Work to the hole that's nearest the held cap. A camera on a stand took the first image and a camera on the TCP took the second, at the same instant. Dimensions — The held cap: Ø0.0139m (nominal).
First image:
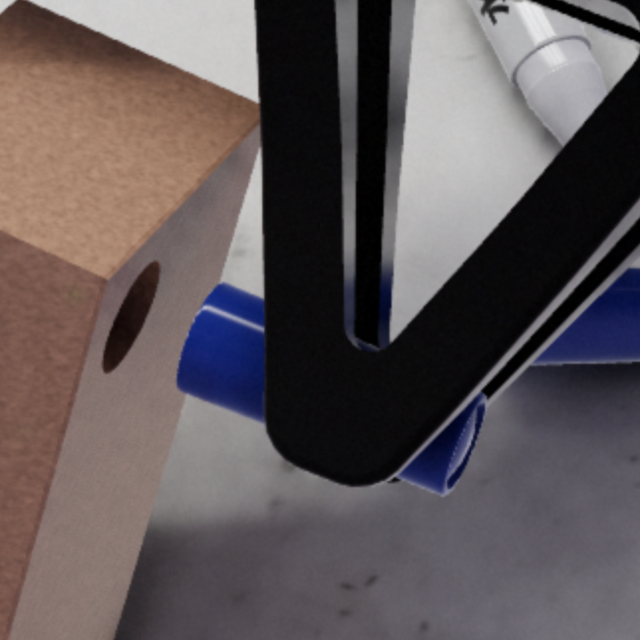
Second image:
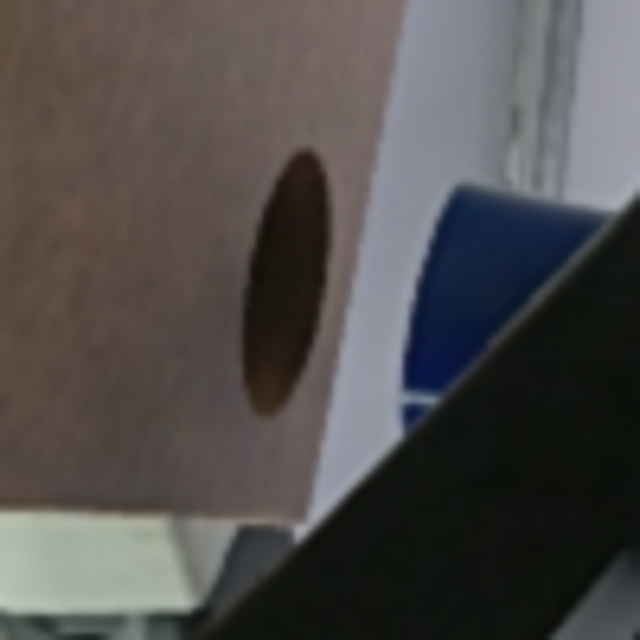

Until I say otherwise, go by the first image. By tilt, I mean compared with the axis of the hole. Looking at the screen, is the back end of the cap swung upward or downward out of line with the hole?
upward
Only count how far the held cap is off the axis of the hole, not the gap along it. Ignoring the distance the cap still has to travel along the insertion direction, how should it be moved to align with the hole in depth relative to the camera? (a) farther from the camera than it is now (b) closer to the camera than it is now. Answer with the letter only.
b
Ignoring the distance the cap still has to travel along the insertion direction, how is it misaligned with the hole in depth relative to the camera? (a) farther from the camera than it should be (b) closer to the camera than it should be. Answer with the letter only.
a
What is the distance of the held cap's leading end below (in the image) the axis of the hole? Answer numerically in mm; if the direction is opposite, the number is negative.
-1.4
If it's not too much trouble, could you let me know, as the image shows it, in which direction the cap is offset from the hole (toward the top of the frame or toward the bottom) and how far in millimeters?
Toward the top of the frame, 1.4 mm
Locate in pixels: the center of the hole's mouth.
(131, 317)
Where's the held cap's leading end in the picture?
(201, 336)
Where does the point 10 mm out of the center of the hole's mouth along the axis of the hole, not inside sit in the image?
(206, 352)
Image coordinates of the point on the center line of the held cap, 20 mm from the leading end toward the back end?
(355, 400)
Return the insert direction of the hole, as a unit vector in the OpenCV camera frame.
[-0.89, -0.40, 0.21]
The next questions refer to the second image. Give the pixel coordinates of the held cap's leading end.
(438, 311)
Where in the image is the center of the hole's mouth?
(289, 284)
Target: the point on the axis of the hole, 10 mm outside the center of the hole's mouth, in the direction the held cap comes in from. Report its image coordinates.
(474, 311)
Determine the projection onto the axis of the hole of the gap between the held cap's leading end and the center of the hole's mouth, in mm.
8.5
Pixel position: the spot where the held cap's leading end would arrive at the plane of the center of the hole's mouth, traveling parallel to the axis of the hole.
(279, 288)
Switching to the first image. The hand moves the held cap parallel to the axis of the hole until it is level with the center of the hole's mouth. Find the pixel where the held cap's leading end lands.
(138, 307)
